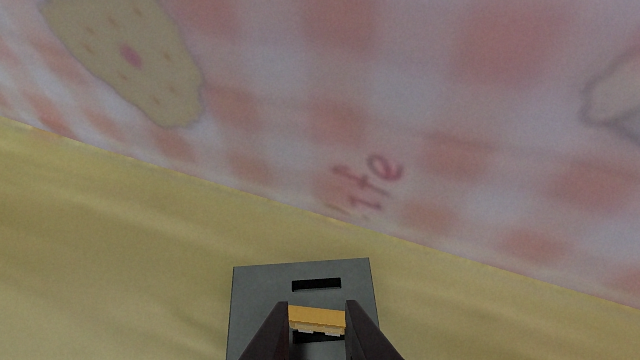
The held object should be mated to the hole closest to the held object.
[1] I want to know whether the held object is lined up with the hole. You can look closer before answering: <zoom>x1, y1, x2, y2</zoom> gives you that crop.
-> <zoom>280, 260, 380, 360</zoom>
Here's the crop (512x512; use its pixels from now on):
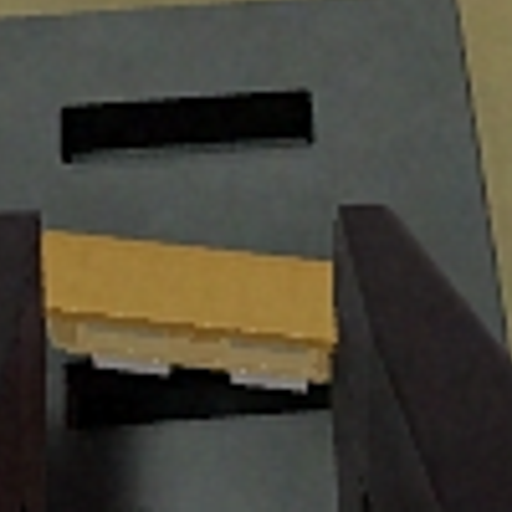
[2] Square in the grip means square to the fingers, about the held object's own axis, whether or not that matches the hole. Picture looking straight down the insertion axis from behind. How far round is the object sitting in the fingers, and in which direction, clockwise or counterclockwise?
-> 8° clockwise
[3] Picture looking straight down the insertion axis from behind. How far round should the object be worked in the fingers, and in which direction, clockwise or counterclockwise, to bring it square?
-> 8° counterclockwise
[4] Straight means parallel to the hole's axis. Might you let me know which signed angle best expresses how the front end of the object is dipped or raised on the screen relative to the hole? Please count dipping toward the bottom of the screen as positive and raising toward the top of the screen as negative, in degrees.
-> +3°
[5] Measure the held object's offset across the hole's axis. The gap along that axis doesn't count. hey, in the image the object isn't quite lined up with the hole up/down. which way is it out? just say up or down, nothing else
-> down
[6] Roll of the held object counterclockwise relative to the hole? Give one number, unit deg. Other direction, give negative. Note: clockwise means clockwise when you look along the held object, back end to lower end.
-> -10
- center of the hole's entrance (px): (201, 385)
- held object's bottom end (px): (200, 374)
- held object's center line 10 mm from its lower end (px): (196, 327)
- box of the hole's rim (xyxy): [62, 342, 342, 429]
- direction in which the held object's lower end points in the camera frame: [0.03, 0.63, 0.78]
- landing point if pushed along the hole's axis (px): (203, 396)
